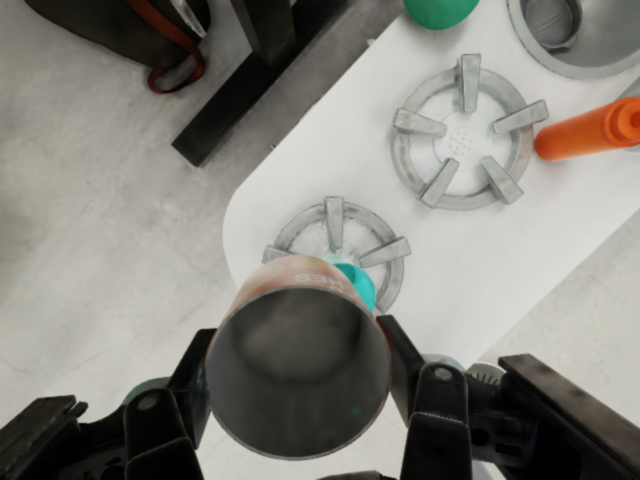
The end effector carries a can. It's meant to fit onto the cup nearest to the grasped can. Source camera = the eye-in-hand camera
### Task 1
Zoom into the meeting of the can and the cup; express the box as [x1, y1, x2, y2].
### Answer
[160, 220, 420, 480]
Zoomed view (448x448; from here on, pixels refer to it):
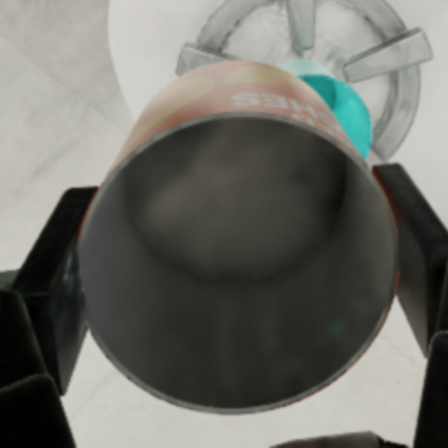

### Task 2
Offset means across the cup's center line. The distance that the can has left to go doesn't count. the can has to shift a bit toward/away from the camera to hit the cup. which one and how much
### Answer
away, 10 mm

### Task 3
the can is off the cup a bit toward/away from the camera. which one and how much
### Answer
toward, 10 mm

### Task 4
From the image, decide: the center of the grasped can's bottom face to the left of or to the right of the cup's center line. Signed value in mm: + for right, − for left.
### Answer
-27

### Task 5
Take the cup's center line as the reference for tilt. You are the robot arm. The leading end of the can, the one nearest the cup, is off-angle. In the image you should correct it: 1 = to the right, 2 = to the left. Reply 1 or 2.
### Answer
1

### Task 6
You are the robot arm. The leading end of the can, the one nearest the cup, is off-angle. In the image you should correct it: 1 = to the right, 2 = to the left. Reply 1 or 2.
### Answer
1
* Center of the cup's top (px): (313, 133)
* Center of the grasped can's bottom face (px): (237, 167)
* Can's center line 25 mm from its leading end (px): (238, 203)
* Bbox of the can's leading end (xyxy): [126, 60, 344, 268]
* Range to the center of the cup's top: 23.1 cm
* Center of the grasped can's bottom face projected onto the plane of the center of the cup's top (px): (244, 115)
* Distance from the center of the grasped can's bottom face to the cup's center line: 29 mm
